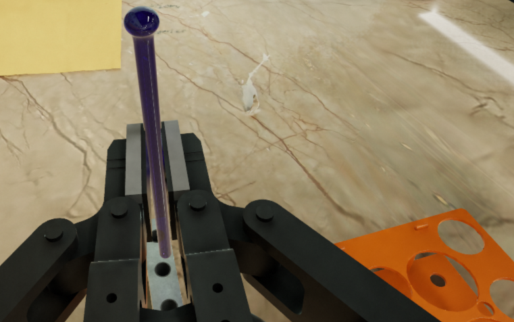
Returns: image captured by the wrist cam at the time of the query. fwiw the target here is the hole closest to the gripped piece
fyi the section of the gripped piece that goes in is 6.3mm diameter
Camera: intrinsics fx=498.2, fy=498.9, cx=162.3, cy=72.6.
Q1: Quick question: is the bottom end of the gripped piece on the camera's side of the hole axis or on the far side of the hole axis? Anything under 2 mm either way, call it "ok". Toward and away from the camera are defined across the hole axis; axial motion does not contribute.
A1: ok
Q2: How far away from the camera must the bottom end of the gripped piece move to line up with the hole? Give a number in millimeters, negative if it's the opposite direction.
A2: 0
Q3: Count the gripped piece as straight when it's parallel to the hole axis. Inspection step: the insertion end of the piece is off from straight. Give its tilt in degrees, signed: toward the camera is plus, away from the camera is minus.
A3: -10°
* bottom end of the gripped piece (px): [165, 254]
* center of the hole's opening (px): [162, 269]
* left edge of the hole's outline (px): [155, 270]
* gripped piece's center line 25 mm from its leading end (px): [163, 232]
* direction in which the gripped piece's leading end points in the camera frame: [0.05, 0.68, 0.73]
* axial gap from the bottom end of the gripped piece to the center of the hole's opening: 13 mm
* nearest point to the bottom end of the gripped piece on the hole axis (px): [161, 255]
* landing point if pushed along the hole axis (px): [166, 268]
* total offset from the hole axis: 2 mm
